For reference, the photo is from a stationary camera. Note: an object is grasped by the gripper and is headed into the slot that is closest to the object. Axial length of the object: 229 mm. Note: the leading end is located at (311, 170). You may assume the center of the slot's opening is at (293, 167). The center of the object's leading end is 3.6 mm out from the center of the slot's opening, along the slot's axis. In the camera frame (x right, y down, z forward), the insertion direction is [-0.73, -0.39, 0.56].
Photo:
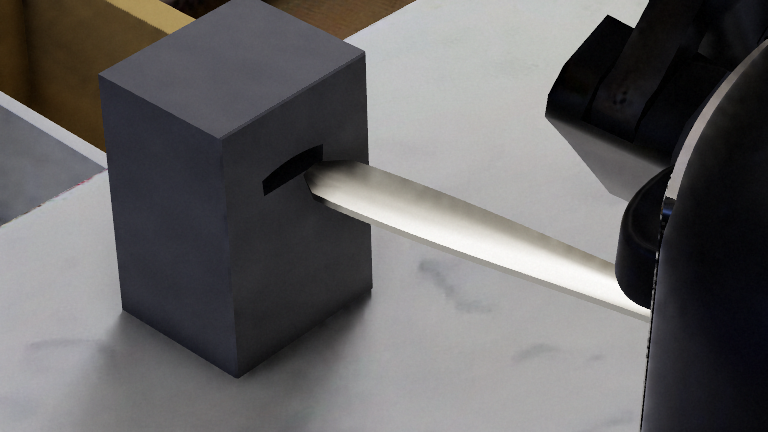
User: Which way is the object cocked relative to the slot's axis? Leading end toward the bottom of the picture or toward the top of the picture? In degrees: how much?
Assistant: 6° down
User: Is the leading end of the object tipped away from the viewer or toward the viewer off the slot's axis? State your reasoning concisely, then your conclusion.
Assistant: If it were straight, the object would be seen about 54° from end-on
It's seen about 61° from end-on
Its rear end leans 61 - 54 = 7° away from the viewer, so its leading end points toward the viewer
Answer: toward
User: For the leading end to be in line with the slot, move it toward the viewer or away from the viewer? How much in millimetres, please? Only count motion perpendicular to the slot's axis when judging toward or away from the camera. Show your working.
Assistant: Leading end at (311, 170), slot at (293, 167)
Gap along the axis ≈ 3.6 mm
Pushed straight in, it lands at (300, 164)
Its miss has a component of 4.6 px away from the viewer
Scale that way ≈ 2.51 px/mm
Offset = 4.6 / 2.51 = 1.8 mm
Answer: 1.8 mm toward
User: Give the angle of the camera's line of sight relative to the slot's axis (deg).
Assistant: 54
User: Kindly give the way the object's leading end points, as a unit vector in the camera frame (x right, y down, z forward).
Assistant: [-0.83, -0.32, 0.45]
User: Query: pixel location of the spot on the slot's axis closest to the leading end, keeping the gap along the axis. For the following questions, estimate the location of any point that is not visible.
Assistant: (304, 173)
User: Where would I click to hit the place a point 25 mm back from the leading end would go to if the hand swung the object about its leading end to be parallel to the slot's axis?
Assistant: (388, 211)
